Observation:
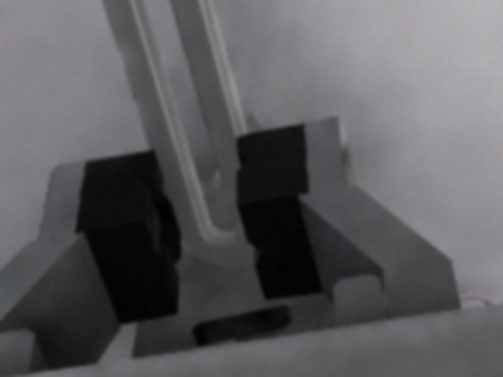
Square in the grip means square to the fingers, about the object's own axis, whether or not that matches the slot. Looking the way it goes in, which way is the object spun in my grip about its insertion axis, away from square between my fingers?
Clockwise

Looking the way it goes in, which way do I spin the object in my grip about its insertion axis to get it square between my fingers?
Counterclockwise

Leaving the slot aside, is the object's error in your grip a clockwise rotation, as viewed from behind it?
Yes

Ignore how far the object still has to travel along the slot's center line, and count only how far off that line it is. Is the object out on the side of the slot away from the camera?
Yes

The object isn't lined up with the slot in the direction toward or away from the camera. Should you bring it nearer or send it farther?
Nearer

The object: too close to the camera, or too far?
Too far

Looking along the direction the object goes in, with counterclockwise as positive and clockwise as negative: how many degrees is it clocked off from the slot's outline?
-10.1°

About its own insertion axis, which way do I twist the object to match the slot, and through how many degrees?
Counterclockwise, through 10.1 degrees.

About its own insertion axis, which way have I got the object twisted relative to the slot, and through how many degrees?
Clockwise, through 10.1 degrees.

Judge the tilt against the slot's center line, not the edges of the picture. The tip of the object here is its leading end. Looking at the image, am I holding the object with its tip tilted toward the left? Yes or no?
Yes

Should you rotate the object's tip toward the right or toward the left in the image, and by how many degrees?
Toward the right, 2.9°

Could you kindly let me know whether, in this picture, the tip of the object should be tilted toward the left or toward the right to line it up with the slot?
The tip should be tilted toward the right.

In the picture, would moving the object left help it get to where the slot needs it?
Yes

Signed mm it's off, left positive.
-2.2 mm

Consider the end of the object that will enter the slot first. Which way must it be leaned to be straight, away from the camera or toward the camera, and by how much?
Toward the camera, 5.4°
